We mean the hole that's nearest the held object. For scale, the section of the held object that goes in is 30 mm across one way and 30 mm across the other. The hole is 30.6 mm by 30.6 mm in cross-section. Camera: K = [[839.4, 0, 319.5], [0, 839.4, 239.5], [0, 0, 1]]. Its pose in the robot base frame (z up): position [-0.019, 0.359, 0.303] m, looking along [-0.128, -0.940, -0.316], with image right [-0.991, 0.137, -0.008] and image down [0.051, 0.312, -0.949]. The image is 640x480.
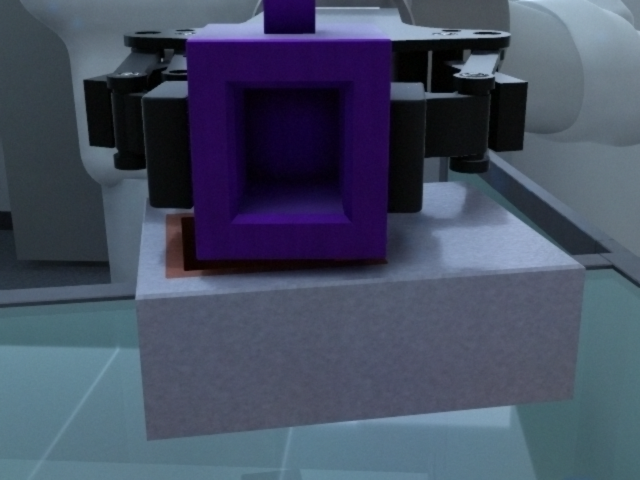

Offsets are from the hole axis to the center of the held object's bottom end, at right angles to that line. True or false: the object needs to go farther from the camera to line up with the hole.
True
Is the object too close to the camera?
Yes.
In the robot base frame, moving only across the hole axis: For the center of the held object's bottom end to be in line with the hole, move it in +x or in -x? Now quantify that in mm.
+x, 4.0 mm
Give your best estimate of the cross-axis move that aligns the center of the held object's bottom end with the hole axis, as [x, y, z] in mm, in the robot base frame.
[4.0, -6.5, 0.0]
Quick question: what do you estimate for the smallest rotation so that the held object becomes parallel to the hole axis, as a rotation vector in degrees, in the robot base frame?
[0, 0, 0]
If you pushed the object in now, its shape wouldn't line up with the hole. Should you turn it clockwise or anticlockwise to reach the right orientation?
Turn it anticlockwise.
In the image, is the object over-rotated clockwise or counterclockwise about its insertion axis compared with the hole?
clockwise
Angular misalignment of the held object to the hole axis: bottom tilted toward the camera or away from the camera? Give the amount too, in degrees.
away, 0.3°
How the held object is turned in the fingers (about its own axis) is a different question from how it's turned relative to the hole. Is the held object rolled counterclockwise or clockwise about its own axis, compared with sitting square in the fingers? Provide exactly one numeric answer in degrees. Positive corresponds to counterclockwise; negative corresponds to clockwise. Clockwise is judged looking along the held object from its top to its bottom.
4.9
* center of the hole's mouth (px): (267, 236)
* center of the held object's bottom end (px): (292, 230)
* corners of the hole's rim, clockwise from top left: (181, 217), (333, 208), (367, 259), (183, 271)
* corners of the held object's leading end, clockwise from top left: (215, 206), (371, 205), (386, 259), (196, 260)
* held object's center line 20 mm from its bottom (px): (291, 116)
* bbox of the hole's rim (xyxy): [181, 208, 367, 271]
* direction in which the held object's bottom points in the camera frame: [0.00, 0.95, 0.32]
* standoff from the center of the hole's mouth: 3.1 mm
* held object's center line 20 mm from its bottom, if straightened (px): (290, 116)
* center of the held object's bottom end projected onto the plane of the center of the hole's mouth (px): (292, 246)
